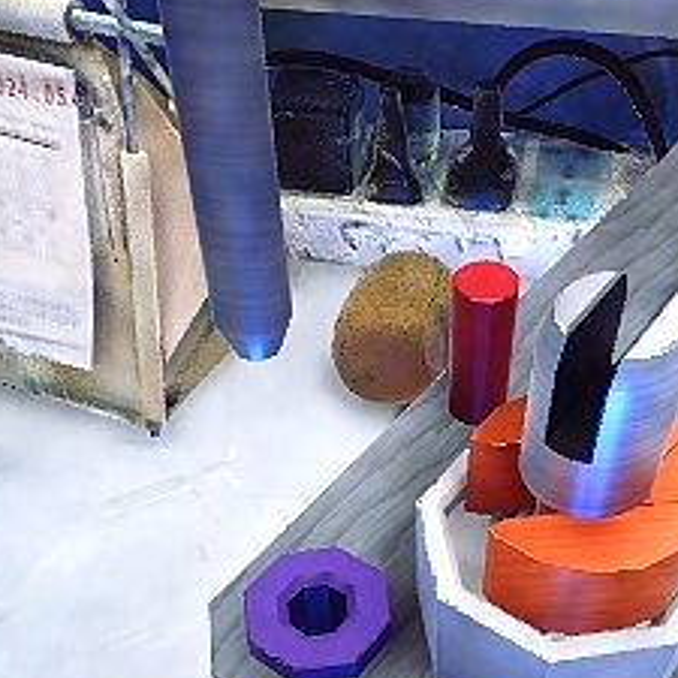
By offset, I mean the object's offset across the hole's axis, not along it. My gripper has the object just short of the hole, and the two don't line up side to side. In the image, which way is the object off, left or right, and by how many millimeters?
Left, 1.1 mm

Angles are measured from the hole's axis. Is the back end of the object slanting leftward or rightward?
It slants rightward.

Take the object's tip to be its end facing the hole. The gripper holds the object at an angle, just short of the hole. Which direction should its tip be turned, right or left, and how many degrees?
Right, 3 degrees

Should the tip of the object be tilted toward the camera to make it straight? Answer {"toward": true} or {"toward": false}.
{"toward": false}

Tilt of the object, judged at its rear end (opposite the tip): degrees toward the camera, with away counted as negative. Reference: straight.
-14°

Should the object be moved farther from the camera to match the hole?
No

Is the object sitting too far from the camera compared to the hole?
Yes

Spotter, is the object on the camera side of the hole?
No
